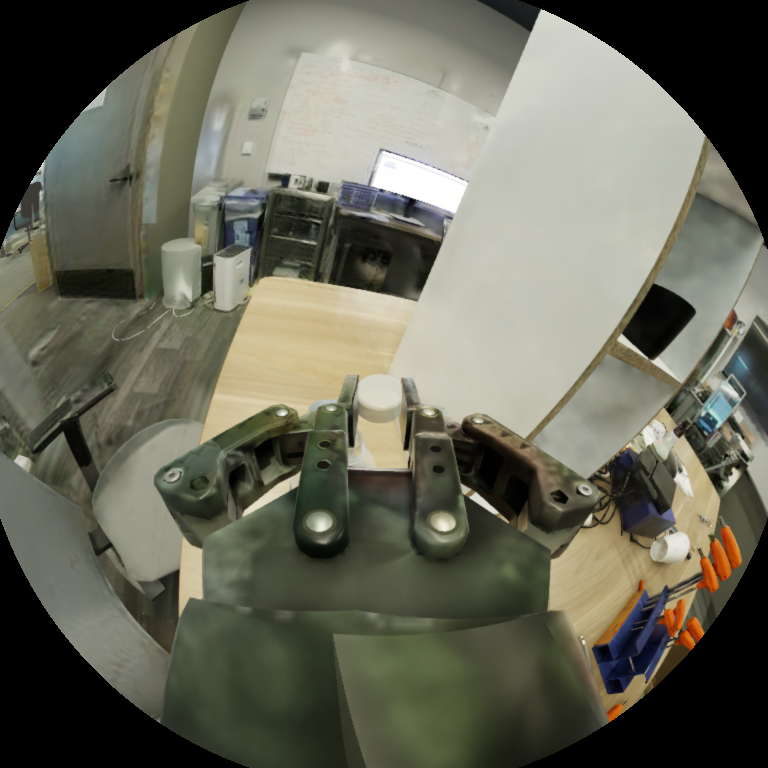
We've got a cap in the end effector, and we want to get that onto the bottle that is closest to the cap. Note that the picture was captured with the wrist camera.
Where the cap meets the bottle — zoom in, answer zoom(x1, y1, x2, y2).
zoom(290, 340, 420, 470)
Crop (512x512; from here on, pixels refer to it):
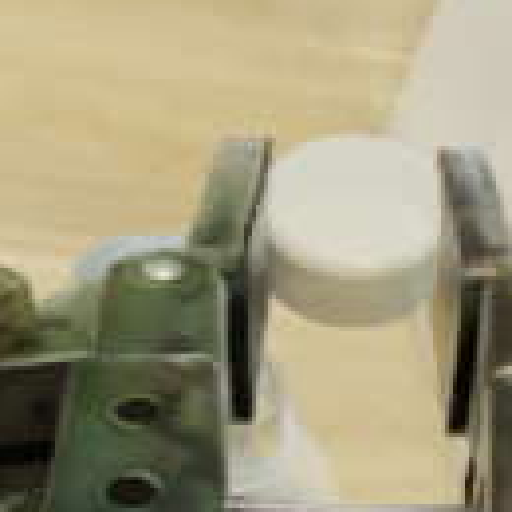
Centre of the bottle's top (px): (228, 376)
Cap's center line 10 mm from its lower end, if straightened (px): (374, 202)
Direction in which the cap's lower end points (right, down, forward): [-0.05, 0.71, 0.70]
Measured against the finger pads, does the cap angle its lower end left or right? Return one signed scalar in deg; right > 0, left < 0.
1
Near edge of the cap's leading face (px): (328, 326)
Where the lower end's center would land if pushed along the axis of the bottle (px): (286, 404)
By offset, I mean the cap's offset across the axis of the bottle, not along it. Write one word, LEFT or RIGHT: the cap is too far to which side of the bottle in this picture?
RIGHT
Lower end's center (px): (351, 254)
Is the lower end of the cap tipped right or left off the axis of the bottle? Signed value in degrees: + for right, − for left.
14
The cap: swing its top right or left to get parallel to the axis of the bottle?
Right
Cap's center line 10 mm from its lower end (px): (354, 202)
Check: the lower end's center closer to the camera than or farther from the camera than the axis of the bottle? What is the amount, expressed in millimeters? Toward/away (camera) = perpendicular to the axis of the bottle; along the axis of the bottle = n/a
0.9 mm closer
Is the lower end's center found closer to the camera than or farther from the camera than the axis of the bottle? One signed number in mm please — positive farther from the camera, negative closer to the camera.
-0.9
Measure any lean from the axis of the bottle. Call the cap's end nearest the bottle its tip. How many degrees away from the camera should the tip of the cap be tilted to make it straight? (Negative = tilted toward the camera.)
-6°
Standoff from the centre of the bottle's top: 35.6 mm
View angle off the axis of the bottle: 38 deg
